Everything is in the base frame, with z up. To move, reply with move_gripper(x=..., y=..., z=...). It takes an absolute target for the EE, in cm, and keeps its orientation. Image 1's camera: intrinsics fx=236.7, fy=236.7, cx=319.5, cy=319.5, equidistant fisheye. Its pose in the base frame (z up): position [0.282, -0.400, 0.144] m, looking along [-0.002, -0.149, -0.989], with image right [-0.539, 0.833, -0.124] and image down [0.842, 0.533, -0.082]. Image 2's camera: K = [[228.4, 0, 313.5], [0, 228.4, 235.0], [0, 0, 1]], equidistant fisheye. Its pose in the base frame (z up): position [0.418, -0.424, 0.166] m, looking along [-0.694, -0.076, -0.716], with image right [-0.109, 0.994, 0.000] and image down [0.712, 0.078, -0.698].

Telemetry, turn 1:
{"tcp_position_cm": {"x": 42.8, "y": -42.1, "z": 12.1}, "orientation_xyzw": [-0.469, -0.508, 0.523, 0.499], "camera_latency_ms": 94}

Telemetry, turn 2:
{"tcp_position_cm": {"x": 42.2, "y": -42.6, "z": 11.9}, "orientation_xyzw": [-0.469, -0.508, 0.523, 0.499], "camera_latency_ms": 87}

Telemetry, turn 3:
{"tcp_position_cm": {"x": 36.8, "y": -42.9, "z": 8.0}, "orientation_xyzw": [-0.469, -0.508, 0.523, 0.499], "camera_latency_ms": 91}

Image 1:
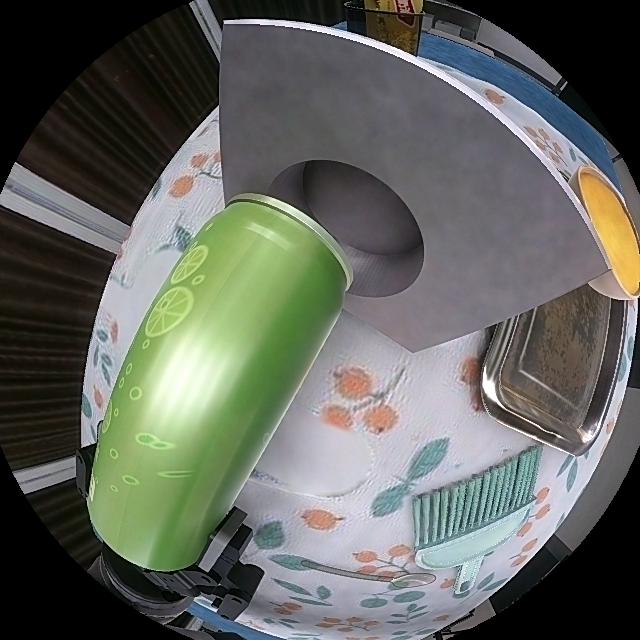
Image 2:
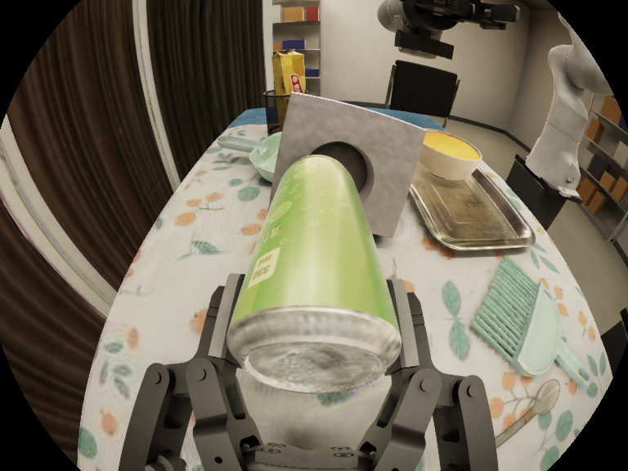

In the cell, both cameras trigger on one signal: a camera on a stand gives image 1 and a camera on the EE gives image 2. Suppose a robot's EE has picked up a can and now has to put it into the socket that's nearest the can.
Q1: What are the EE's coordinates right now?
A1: {"x": 36.8, "y": -42.9, "z": 8.0}
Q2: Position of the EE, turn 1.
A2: {"x": 42.8, "y": -42.1, "z": 12.1}
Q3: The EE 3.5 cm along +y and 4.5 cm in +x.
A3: move_gripper(x=41.3, y=-39.4, z=8.0)
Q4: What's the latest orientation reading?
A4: [-0.469, -0.508, 0.523, 0.499]
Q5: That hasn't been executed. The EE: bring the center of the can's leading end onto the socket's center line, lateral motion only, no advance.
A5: move_gripper(x=36.4, y=-41.2, z=8.7)
